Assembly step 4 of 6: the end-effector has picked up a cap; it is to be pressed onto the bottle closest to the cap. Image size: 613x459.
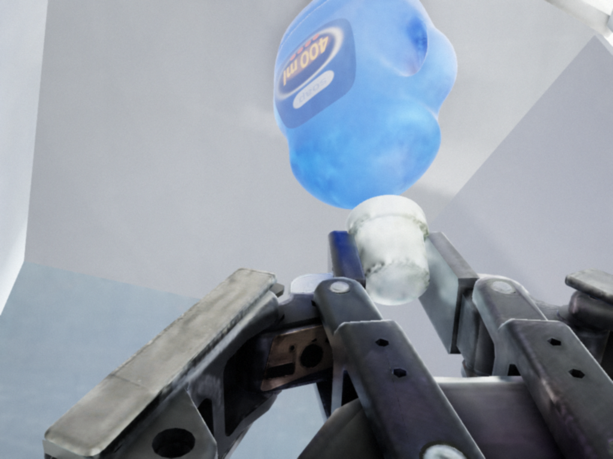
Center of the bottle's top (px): [377, 186]
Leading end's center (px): [384, 225]
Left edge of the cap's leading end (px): [345, 232]
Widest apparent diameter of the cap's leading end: 81 px
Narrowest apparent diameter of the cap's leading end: 59 px
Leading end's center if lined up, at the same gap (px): [383, 218]
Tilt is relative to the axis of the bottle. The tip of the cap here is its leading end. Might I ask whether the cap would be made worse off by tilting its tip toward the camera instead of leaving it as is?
No
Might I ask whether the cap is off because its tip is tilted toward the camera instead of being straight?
No
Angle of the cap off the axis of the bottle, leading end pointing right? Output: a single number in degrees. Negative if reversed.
1
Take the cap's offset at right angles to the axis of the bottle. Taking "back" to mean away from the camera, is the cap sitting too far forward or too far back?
too far back
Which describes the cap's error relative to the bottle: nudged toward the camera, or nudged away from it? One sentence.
It's nudged away from the camera.
